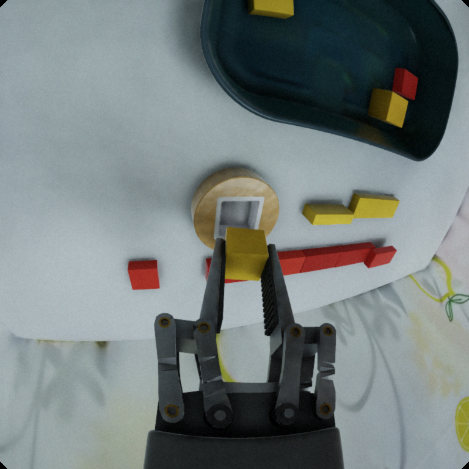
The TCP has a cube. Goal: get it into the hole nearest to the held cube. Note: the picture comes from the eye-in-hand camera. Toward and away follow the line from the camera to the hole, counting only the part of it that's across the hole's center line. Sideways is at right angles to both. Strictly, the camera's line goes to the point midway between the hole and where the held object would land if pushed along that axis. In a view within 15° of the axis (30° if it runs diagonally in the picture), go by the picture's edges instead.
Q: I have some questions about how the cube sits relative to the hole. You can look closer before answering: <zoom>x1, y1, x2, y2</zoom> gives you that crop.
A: <zoom>180, 170, 300, 290</zoom>
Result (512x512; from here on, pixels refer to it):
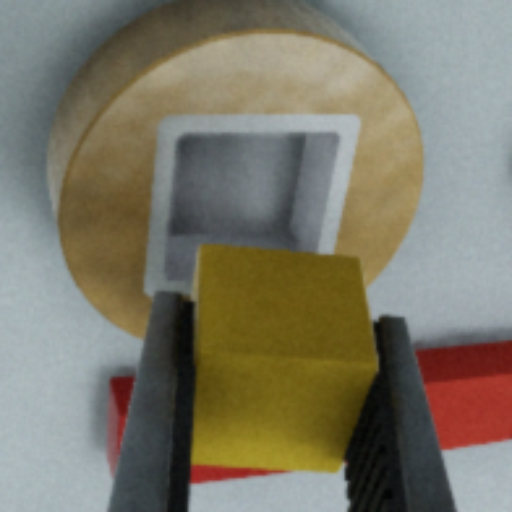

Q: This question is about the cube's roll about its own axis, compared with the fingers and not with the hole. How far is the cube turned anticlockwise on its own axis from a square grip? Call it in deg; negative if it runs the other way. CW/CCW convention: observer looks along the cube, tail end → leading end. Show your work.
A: Across its leading end, its midline runs from (190, 299) to (345, 312)
Square in the fingers, that would run from (190, 299) to (345, 313)
So it's rolled about 1° anticlockwise
So: 1

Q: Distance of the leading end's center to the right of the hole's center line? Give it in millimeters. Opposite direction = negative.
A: -5.2

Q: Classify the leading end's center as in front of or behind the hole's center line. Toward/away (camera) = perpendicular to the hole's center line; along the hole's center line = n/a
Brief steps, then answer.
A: Leading end at (268, 306), hole at (250, 207)
Gap along the axis ≈ 17.0 mm
Pushed straight in, it lands at (243, 254)
Its miss has a component of 38.8 px away from the viewer
Scale that way ≈ 4.07 px/mm
Offset = 38.8 / 4.07 = 9.5 mm
So: behind

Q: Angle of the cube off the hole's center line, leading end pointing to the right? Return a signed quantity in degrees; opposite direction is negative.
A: 16

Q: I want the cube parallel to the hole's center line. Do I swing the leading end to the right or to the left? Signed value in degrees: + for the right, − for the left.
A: -16
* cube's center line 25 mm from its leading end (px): (274, 412)
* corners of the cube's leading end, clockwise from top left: (198, 238), (363, 253), (329, 365), (182, 354)
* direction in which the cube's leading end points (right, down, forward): [-0.01, -0.68, 0.73]
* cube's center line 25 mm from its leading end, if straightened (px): (312, 397)
